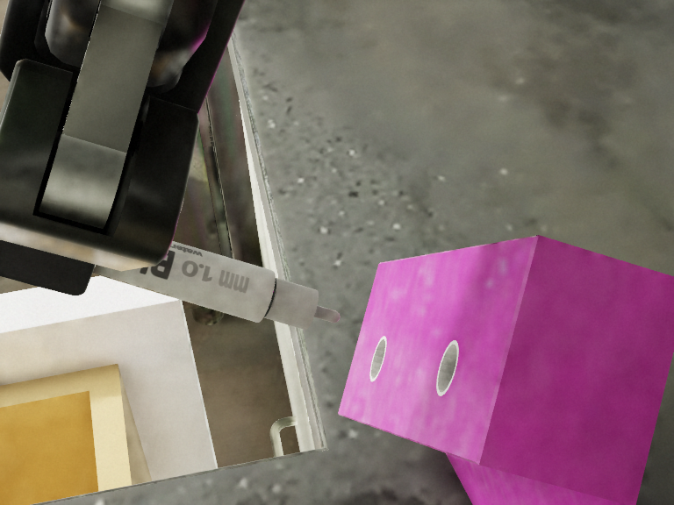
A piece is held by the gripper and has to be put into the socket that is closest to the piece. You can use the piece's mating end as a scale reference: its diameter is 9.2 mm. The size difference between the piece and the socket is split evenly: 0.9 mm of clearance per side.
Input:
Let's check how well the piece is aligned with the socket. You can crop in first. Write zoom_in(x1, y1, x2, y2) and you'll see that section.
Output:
zoom_in(130, 105, 530, 505)
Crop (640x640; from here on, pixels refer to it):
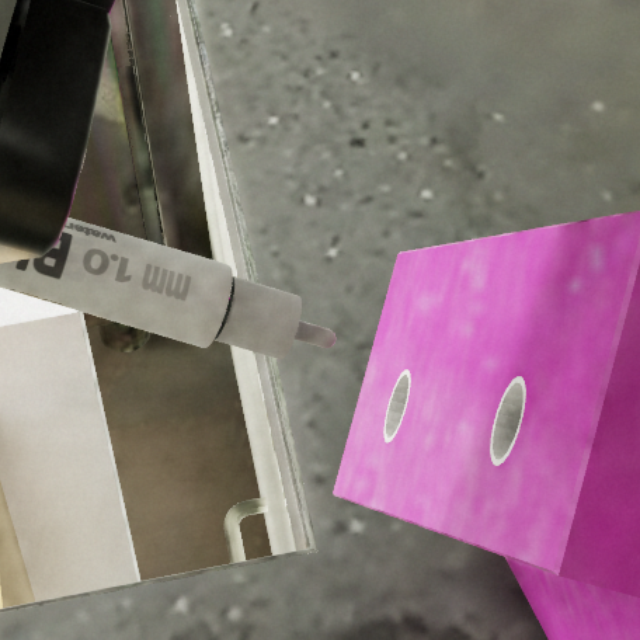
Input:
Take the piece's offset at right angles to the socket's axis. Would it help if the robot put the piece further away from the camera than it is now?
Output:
No
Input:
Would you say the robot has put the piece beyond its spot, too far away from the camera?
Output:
Yes
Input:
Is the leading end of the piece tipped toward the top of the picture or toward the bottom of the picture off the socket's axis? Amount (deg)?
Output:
1° down
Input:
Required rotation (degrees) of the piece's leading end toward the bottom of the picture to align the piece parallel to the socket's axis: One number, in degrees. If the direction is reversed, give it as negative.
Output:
-1
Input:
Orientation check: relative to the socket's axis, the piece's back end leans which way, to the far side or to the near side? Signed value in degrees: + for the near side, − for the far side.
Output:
4
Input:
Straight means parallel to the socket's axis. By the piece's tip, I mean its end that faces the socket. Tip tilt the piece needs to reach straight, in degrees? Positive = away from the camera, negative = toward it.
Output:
-4°
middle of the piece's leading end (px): [335, 341]
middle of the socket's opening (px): [507, 420]
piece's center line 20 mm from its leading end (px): [201, 301]
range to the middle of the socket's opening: 29.2 cm
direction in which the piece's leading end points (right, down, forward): [0.92, 0.29, 0.26]
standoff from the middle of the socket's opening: 24.8 mm
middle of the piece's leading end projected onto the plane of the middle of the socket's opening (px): [499, 388]
